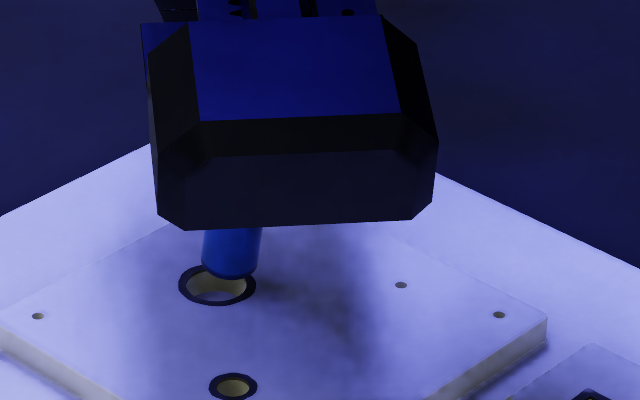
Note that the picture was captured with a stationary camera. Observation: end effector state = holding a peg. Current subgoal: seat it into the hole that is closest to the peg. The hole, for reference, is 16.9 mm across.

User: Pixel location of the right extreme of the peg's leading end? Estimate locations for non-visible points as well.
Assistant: [257, 262]
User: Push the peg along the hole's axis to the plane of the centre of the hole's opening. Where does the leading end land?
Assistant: [228, 290]
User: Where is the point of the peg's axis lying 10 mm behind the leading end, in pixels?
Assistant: [232, 235]
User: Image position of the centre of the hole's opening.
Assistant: [216, 284]
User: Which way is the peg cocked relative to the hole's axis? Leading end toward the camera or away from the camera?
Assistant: Away
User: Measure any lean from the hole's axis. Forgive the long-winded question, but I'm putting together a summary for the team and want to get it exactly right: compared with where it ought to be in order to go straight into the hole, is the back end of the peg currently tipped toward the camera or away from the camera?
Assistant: Toward
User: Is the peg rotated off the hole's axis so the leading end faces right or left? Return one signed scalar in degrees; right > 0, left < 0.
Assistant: -5
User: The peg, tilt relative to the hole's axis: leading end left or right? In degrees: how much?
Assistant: Left, 5°
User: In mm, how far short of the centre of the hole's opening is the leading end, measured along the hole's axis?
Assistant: 9.9 mm
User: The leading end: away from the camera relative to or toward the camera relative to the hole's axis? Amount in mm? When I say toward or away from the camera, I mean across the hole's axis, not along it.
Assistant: Toward, 3.2 mm
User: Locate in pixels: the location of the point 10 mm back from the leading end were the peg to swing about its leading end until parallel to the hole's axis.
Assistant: [229, 230]
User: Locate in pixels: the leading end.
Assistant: [229, 260]
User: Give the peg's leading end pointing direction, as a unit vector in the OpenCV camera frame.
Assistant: [-0.12, 0.72, 0.68]
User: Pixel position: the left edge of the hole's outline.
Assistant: [185, 284]
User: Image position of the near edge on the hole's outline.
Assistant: [216, 301]
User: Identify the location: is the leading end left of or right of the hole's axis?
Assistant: Right
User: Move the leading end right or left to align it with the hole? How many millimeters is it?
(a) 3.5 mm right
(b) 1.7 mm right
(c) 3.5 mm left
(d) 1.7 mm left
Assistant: c
